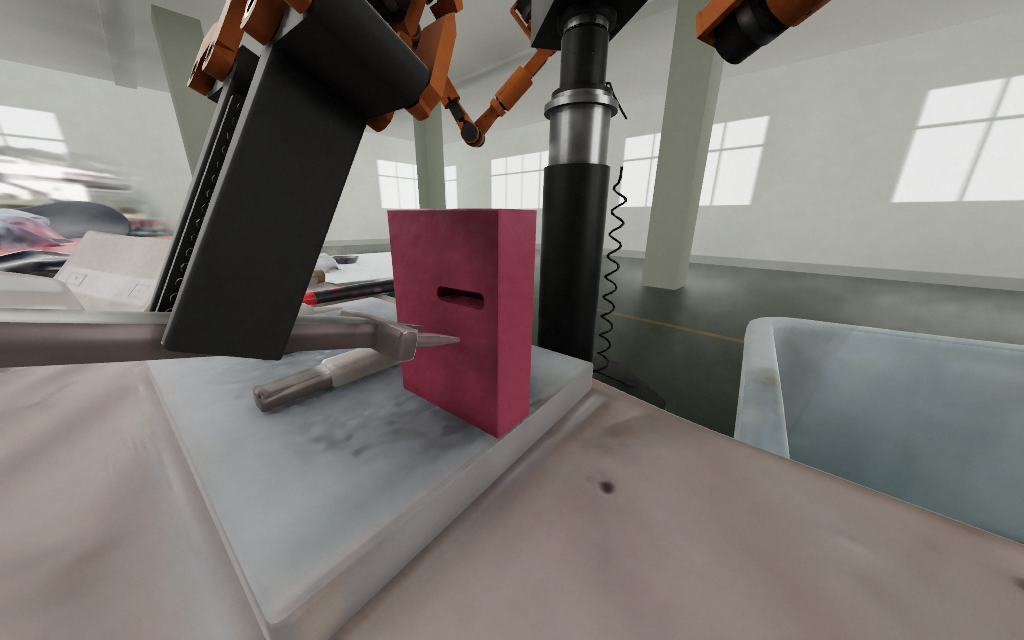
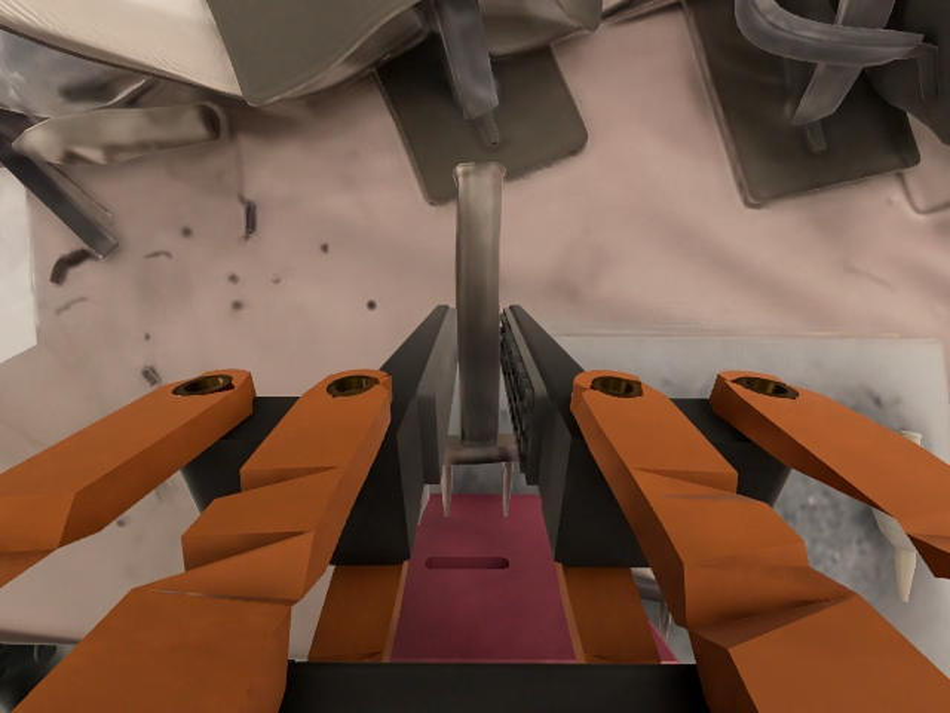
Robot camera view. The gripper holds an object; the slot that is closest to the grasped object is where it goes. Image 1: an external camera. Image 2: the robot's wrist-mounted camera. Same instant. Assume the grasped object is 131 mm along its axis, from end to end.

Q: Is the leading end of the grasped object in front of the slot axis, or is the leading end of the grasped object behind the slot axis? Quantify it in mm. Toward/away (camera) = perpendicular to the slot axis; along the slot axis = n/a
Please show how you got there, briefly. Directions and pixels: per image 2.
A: Image 2: leading end at (475, 515), slot at (467, 563)
Image 1: leading end at (439, 333), slot at (459, 297)
Let g be the gap along the axis, d the offset away from image 2's camera, and s the offset to the right in image 2
s ≈ 3.3 mm
In image 2 it looks 16.1 mm out along the axis: 0.86 g + 0.51 d - 0.01 s = 16.1
In image 1 it looks 13.7 mm across the axis (down is positive): 0.96 d - 0.3 s = 13.7
Solving: g = 9.7 mm, d = 15.3 mm
Final answer: 15.3 mm behind

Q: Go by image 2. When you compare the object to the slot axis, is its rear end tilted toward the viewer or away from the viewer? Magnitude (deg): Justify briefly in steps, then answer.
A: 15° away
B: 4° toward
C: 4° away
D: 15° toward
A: If it were straight, the object would be seen about 66° from end-on
It's seen about 51° from end-on
Its rear end leans 66 - 51 = 15° toward the viewer, so its leading end points away from the viewer
Final answer: D

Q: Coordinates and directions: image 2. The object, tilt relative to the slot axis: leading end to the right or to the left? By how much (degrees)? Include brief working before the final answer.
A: Leading end at (475, 515)
50 mm back along its center line: (475, 400)
If it were straight, that would be at (476, 394)
The difference has a component of 1.2 px to the left
At about 2.48 px/mm, that's 1.2 / 2.48 = 0.5 mm
Its rear end leans asin(0.5 / 50) = 1° that way, so its leading end points to the right
Final answer: 1° right
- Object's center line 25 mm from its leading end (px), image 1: (389, 333)
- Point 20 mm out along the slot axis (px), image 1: (422, 305)
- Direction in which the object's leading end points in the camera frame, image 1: [0.58, 0.02, 0.81]
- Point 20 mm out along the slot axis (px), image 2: (467, 505)
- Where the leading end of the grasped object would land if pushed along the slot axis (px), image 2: (475, 540)
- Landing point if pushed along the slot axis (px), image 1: (455, 328)

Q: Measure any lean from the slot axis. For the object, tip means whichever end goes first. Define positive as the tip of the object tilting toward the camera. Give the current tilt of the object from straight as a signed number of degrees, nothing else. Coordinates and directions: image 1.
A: -6

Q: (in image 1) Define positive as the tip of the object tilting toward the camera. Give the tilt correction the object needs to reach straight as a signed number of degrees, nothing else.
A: 6
